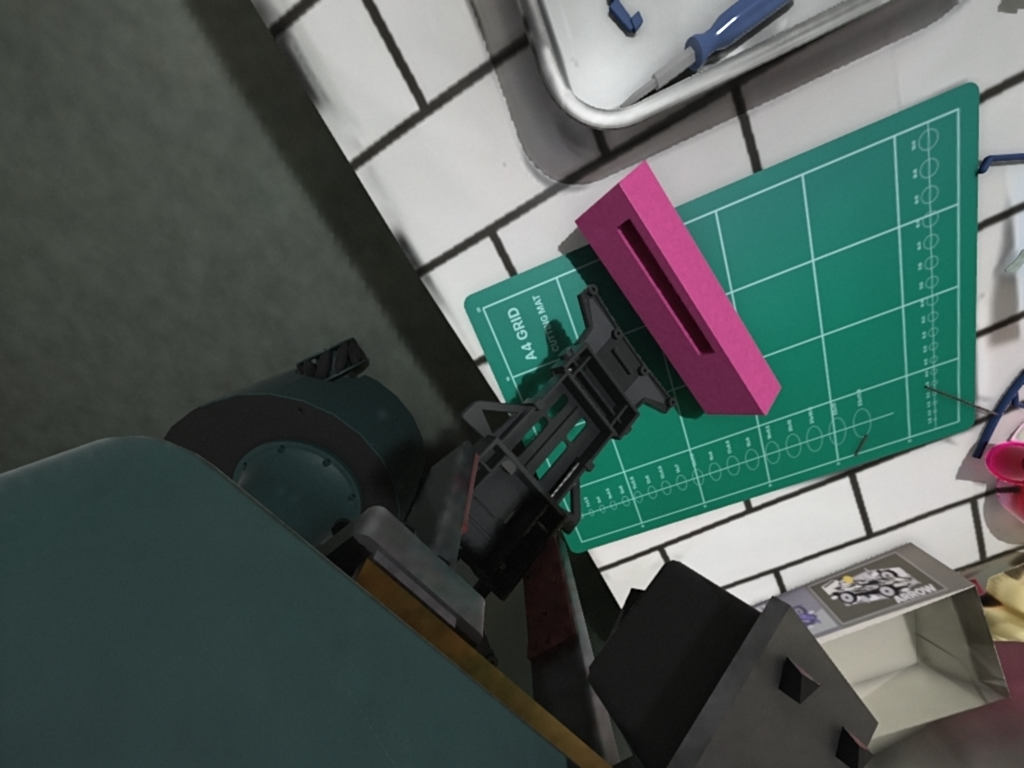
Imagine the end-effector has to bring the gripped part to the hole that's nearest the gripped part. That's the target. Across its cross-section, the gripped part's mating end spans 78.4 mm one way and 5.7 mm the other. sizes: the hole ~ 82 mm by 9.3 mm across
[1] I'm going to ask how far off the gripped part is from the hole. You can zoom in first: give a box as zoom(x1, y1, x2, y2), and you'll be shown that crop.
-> zoom(310, 0, 850, 540)
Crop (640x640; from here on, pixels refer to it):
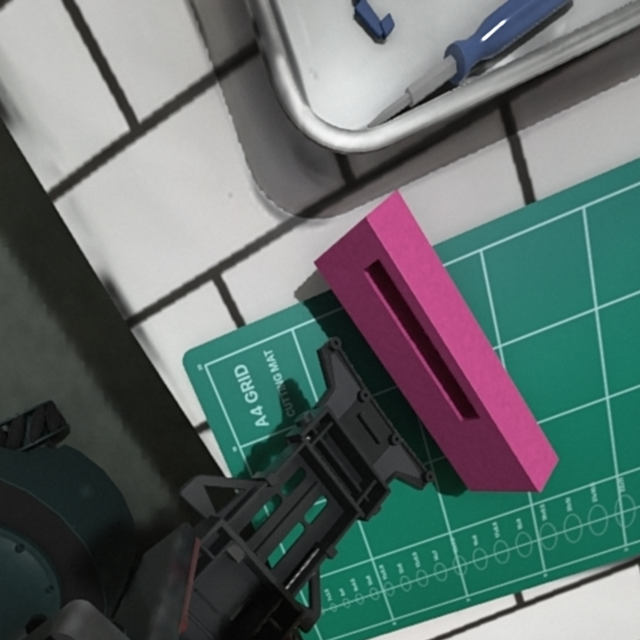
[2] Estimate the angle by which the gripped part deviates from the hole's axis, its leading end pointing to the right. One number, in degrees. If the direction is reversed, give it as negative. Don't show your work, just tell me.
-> +1
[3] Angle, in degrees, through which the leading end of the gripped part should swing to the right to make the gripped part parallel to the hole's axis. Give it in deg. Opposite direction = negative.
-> -1
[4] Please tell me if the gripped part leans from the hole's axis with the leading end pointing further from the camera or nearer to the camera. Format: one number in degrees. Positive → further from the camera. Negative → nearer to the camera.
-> 0
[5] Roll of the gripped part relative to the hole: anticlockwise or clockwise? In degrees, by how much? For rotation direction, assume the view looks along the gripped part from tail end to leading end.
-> Anticlockwise, 1°
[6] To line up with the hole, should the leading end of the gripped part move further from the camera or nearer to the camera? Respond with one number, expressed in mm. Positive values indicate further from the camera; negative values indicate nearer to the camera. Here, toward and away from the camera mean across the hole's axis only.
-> -14.1
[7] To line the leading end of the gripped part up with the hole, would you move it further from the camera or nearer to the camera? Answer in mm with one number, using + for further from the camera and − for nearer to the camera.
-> -14.1
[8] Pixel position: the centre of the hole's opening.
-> (423, 346)
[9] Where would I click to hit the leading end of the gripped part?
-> (384, 410)
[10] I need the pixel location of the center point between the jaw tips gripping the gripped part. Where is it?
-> (226, 602)
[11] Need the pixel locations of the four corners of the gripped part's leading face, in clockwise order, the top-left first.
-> (328, 339), (336, 334), (436, 476), (425, 477)
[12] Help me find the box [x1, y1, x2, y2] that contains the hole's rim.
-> [361, 258, 480, 421]
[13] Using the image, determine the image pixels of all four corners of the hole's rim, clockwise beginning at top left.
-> (361, 270), (378, 258), (480, 418), (461, 421)
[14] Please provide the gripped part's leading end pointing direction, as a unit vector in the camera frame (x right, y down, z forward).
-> [0.67, -0.66, 0.35]
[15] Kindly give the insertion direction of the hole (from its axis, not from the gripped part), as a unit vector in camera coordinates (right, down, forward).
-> [0.65, -0.67, 0.35]
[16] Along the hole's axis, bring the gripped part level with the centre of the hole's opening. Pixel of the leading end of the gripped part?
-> (415, 372)
